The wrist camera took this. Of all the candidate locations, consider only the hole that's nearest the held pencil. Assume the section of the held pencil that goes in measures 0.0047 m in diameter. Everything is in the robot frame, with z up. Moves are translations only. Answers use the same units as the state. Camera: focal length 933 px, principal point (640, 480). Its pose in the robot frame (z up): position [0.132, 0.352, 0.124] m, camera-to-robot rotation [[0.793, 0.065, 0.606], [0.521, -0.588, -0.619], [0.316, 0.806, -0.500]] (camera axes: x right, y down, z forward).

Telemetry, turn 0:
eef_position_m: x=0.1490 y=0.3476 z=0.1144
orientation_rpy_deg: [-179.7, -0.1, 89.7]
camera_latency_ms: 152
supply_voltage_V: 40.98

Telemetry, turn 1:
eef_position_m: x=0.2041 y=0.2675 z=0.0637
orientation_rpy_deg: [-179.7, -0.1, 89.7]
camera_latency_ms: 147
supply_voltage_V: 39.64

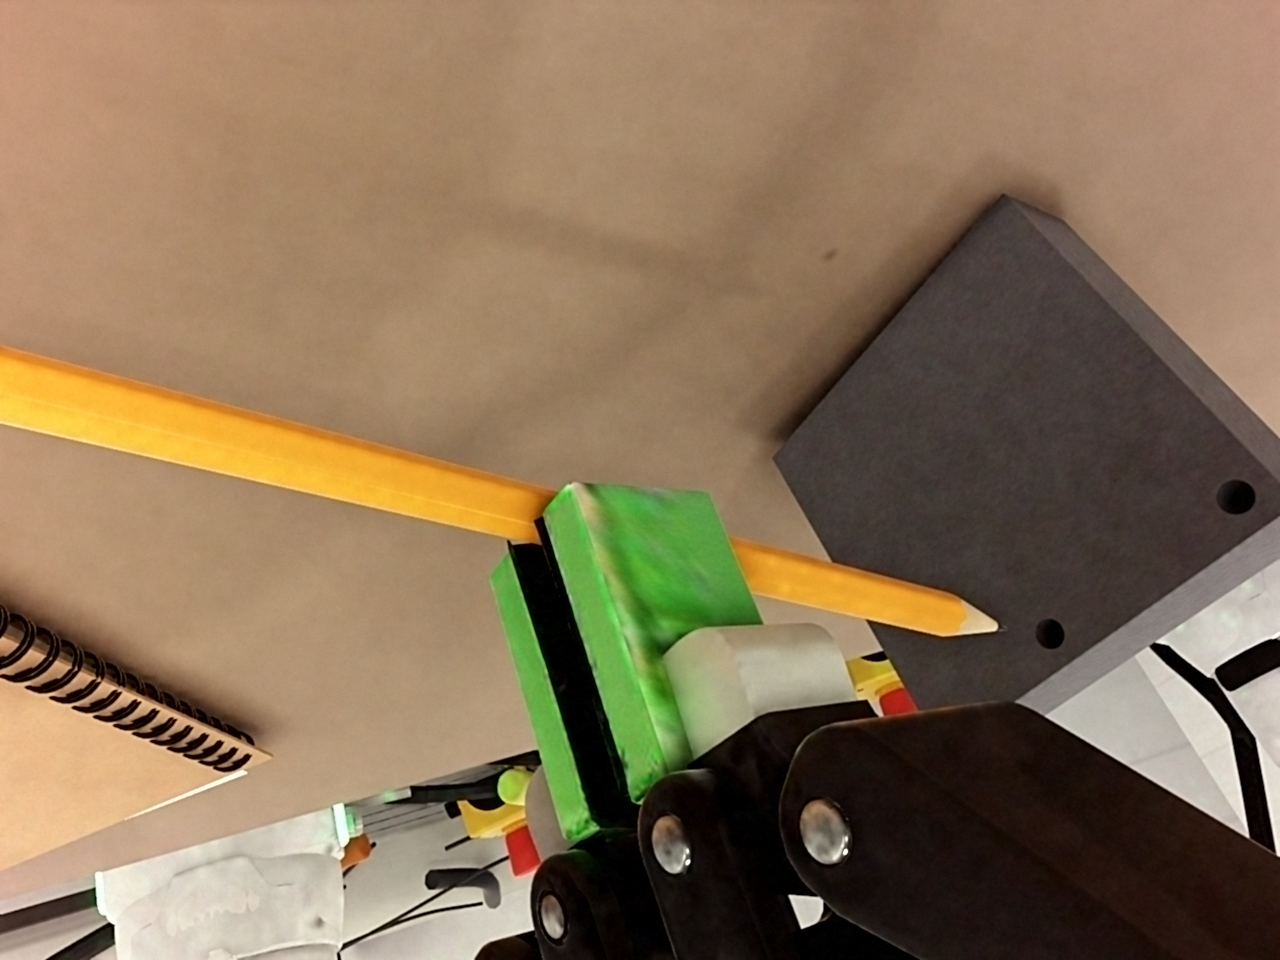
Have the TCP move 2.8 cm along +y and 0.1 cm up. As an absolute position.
x=0.2041 y=0.2955 z=0.0647

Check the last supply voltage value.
39.64 V

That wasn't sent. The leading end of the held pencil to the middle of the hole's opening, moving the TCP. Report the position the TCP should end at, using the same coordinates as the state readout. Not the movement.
x=0.2252 y=0.2633 z=0.0631
